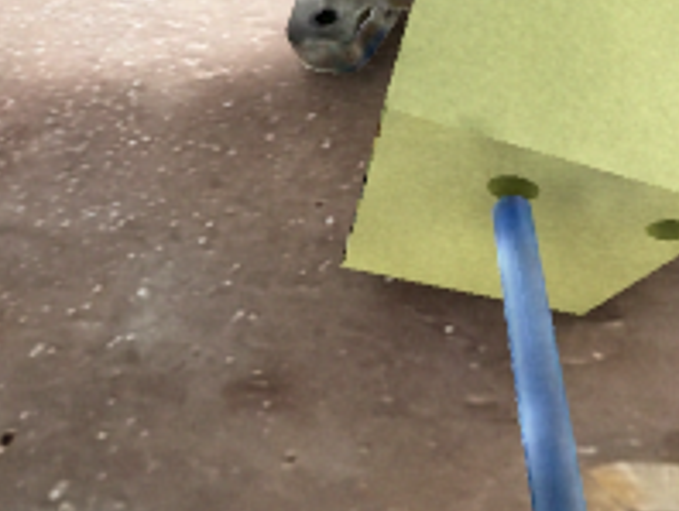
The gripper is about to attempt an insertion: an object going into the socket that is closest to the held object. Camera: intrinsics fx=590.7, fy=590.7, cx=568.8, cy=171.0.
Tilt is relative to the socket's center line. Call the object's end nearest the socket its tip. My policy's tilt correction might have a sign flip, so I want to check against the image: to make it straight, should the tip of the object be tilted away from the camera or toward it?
The tip should be tilted toward the camera.
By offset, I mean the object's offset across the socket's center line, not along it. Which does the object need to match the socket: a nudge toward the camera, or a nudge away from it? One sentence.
It needs a nudge away from the camera.
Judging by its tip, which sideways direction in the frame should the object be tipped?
Right
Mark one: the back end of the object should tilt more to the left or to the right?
left
